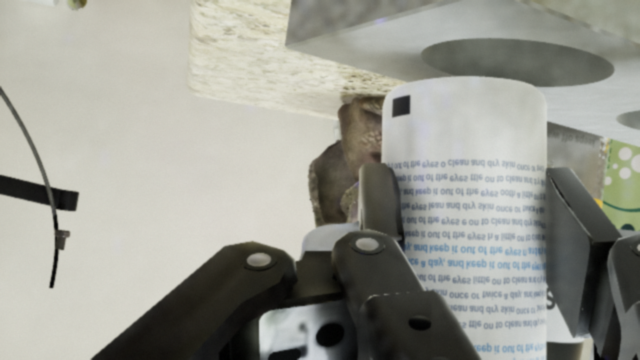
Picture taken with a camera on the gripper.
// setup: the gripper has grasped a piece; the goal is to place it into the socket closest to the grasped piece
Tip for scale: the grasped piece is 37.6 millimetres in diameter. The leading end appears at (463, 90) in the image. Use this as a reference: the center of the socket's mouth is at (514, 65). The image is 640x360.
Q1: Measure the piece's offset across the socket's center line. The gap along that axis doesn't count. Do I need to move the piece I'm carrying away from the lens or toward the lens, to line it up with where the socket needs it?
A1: I need to move it toward the lens.

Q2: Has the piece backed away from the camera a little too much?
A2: Yes

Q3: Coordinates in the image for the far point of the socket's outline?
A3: (508, 85)

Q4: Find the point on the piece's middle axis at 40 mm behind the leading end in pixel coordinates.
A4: (461, 261)

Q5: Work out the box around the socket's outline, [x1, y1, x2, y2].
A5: [420, 38, 614, 86]

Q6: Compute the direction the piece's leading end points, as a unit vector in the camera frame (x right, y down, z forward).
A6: [0.03, -1.00, 0.08]

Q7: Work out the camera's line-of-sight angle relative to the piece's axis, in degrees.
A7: 78°

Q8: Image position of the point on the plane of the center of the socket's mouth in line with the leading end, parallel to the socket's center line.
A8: (465, 73)

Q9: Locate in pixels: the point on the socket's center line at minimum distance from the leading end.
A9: (511, 84)
